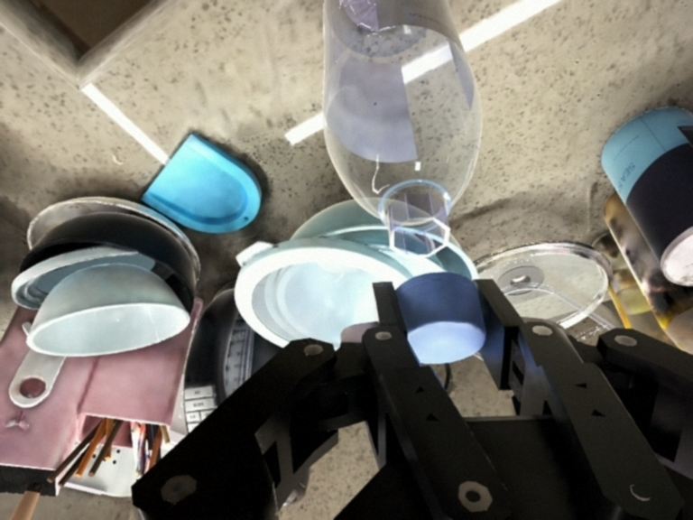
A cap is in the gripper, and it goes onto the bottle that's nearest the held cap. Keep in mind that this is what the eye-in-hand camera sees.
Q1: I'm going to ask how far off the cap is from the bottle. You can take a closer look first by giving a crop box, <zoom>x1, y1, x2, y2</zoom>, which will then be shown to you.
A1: <zoom>330, 160, 560, 390</zoom>
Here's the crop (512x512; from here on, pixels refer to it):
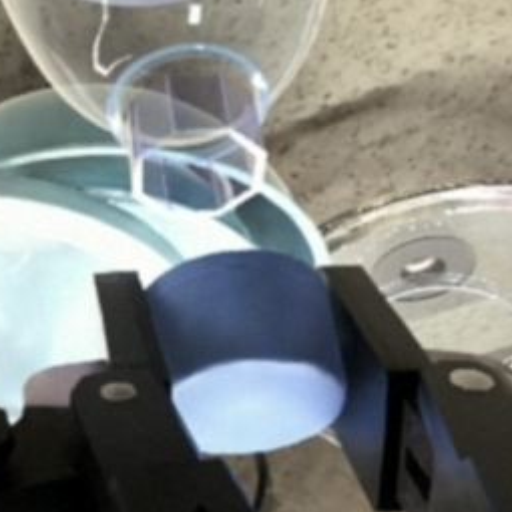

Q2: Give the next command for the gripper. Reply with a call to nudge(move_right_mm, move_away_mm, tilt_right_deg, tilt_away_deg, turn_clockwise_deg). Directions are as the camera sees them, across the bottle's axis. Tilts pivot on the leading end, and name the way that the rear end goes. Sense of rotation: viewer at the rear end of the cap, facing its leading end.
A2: nudge(-1.8, 1.6, 0, -1, 0)
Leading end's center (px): (230,306)
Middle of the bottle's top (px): (198,174)
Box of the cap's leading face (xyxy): [135, 248, 327, 357]
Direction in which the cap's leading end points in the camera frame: [-0.02, -0.77, 0.63]
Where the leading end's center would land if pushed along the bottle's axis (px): (207,167)
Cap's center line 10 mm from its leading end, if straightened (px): (239,360)
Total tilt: 1°
